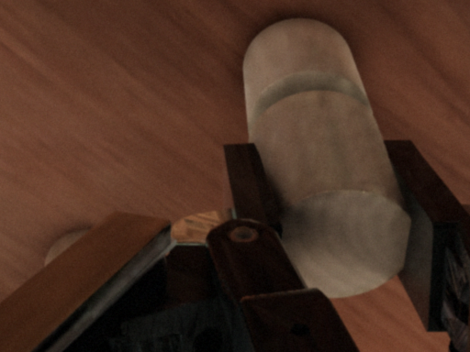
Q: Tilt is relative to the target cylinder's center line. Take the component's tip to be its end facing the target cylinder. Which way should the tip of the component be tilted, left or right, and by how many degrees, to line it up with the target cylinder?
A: Right, 2 degrees
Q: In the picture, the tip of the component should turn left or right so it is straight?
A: right
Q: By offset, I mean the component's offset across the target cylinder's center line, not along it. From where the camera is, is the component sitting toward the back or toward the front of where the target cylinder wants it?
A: front
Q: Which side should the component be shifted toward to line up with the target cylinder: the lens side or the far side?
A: the far side
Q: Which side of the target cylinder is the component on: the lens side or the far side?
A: the lens side
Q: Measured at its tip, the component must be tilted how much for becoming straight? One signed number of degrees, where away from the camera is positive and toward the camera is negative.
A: +6°
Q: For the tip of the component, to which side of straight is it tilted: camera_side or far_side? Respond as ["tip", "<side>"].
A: ["tip", "camera_side"]
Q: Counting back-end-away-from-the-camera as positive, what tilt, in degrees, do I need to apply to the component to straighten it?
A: -6 degrees
